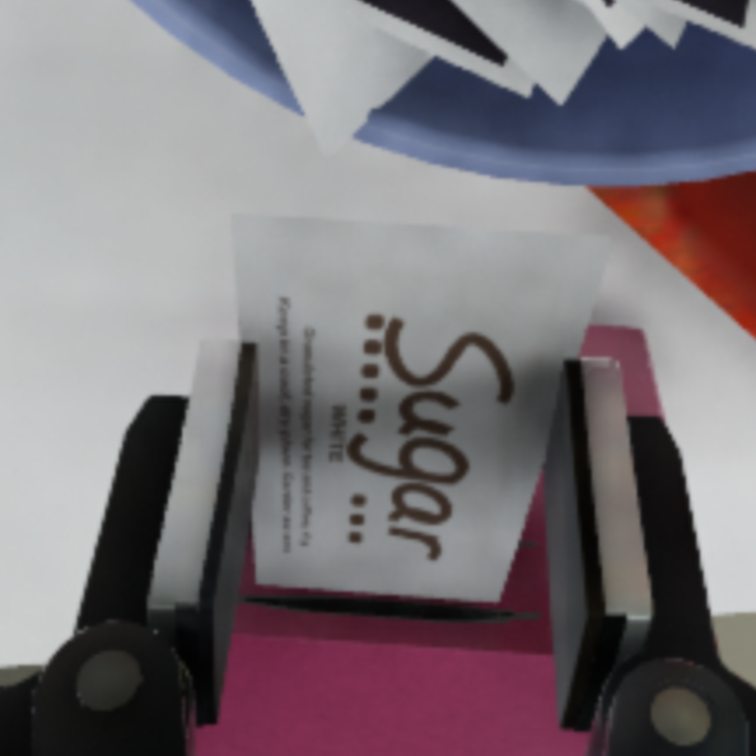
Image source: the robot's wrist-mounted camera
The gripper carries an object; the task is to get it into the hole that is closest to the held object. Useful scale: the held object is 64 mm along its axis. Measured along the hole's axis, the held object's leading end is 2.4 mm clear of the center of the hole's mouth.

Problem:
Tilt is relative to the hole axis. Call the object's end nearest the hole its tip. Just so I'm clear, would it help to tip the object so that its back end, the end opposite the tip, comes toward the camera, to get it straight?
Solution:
No
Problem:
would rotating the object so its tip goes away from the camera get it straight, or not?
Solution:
no
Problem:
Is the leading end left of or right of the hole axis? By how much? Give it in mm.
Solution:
1 mm left
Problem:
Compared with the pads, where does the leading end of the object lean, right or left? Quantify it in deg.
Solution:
2° left
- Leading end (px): (378, 593)
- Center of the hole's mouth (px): (380, 608)
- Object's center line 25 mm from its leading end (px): (395, 469)
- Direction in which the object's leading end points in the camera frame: [-0.15, 0.83, 0.54]
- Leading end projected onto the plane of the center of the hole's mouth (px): (377, 606)
